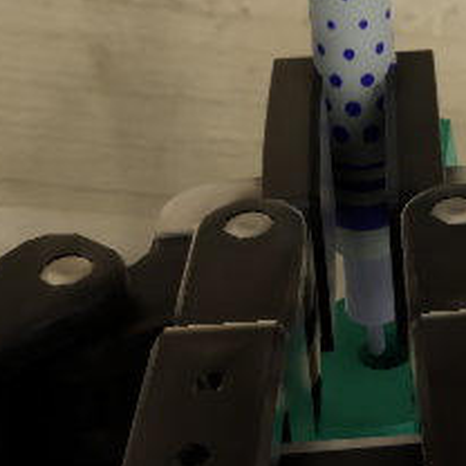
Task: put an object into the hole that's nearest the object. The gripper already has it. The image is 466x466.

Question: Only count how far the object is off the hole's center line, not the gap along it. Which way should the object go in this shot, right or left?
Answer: It should go right.

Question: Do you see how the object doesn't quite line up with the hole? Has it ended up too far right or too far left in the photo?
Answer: It's ended up too far left.

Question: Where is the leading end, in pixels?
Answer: (377, 353)

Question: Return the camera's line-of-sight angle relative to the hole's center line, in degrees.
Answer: 54

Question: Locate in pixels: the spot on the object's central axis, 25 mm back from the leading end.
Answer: (366, 212)

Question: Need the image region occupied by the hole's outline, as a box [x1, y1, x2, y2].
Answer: [357, 332, 417, 370]

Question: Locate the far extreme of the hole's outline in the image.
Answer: (383, 333)

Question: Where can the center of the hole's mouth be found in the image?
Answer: (387, 351)

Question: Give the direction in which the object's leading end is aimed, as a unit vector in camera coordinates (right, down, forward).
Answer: [0.03, 0.88, 0.47]

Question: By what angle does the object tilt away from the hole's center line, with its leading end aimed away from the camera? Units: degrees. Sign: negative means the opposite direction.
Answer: 3

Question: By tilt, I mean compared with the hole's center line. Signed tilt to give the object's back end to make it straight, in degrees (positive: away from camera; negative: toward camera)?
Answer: +3°

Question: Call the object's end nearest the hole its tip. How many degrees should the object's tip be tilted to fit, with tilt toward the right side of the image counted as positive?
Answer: 6°

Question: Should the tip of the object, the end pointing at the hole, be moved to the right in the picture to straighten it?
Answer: Yes

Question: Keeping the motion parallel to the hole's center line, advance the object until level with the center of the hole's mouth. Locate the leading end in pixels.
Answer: (377, 353)

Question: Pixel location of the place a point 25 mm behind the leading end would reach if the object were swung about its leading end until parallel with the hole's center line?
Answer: (346, 210)

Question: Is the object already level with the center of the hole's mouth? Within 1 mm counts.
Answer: Yes
